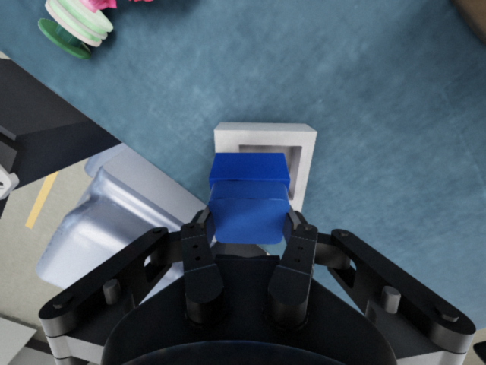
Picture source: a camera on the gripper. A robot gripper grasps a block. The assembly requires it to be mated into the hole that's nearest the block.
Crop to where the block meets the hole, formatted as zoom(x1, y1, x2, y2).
zoom(130, 80, 340, 290)
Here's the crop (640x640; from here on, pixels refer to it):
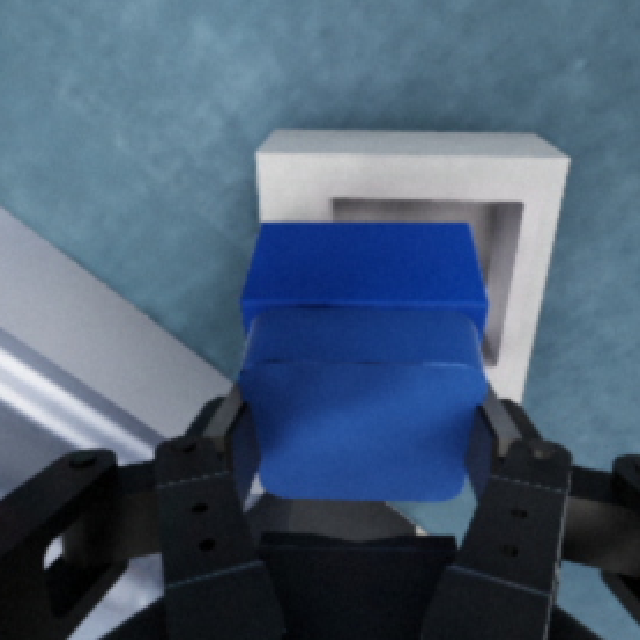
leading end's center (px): (363, 302)
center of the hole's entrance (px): (418, 288)
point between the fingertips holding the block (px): (361, 415)
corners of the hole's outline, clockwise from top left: (327, 197), (525, 201), (496, 367), (327, 362)
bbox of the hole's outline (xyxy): [327, 197, 525, 367]
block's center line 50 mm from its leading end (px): (361, 419)
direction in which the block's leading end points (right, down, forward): [0.04, -0.66, 0.75]
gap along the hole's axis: 12 mm
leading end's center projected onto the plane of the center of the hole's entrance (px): (364, 287)

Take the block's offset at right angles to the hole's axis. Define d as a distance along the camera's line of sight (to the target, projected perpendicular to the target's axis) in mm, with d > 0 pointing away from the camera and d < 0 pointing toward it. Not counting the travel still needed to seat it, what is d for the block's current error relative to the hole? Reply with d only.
-2

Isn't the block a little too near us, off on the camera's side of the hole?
Yes

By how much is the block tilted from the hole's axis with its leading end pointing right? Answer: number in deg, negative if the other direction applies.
+2

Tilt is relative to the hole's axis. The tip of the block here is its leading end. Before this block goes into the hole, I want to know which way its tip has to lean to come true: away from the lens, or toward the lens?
Away from the lens

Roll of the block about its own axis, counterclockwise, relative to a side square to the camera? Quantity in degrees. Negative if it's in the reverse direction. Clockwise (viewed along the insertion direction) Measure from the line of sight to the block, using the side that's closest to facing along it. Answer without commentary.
+1
